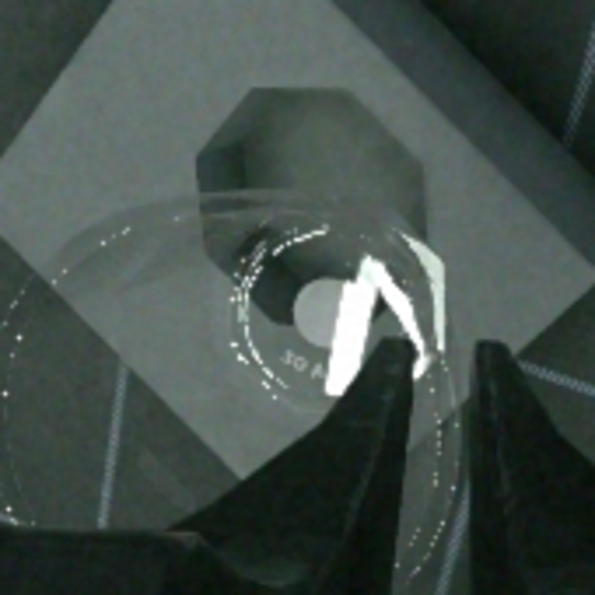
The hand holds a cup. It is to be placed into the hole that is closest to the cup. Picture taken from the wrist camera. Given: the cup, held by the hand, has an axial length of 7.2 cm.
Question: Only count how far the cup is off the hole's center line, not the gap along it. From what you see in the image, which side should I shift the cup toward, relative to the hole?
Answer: The left
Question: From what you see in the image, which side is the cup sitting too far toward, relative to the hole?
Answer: The right
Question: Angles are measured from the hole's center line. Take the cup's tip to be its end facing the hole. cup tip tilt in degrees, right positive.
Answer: -11.7
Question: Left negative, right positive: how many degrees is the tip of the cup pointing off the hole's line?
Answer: -11.7°
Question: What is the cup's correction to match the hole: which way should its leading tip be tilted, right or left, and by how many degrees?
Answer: Right, 11.7 degrees
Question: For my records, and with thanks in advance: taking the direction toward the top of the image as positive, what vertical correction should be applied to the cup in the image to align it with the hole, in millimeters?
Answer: +15 mm
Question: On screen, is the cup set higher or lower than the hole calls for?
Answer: lower
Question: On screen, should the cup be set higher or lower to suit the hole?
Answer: higher
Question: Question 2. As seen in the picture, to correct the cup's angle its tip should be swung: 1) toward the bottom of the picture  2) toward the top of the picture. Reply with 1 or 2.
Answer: 2
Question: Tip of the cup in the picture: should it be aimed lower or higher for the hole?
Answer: higher
